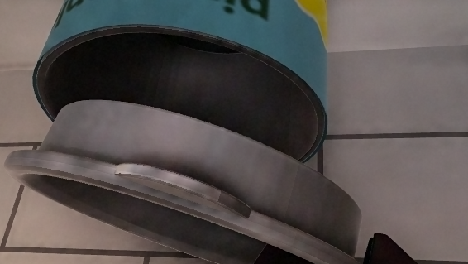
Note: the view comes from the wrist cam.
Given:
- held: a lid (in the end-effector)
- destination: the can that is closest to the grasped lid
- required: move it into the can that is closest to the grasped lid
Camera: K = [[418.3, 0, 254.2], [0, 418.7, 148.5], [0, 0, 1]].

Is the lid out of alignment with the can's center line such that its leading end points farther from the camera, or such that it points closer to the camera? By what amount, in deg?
Closer, 9 degrees
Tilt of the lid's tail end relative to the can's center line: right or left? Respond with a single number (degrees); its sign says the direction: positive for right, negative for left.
-11
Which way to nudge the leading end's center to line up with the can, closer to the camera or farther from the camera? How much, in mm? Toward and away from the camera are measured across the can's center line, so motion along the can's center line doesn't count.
Farther, 8.5 mm
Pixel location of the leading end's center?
(209, 180)
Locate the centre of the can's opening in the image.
(184, 127)
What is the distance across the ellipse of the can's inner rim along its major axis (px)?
278 px
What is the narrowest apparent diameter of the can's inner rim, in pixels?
138 px
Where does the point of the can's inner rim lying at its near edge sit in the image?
(193, 37)
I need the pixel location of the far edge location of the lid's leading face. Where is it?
(203, 207)
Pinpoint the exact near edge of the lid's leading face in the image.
(221, 124)
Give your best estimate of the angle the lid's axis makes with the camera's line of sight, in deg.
76 degrees
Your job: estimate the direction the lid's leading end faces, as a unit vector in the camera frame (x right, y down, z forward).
[0.30, -0.89, 0.34]
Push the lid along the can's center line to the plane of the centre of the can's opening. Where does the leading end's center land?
(219, 113)
